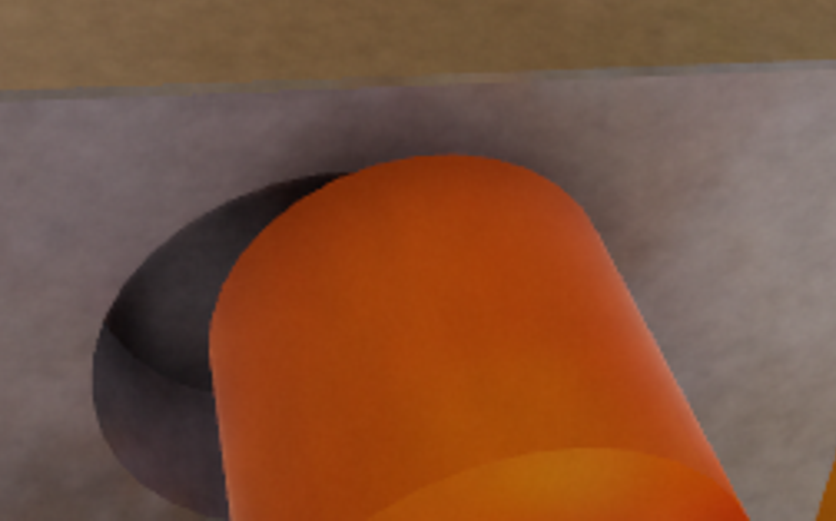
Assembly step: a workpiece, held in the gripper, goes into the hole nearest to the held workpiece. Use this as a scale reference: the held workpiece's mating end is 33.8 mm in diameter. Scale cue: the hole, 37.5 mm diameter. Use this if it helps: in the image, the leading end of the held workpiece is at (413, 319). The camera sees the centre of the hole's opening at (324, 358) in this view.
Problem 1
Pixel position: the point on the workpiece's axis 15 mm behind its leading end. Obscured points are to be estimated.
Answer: (457, 466)
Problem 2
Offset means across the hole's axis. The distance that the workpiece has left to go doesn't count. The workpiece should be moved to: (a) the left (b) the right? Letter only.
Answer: a
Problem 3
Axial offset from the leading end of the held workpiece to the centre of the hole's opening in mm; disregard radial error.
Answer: 0.3 mm
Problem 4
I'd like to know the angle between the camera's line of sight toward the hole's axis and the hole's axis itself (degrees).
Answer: 46 degrees
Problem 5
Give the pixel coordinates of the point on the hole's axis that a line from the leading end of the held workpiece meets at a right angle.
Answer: (324, 361)
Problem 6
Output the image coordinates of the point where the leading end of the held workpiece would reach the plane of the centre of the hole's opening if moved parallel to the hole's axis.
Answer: (413, 316)
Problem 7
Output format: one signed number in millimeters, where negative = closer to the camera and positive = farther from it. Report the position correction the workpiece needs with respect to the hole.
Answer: 1.7
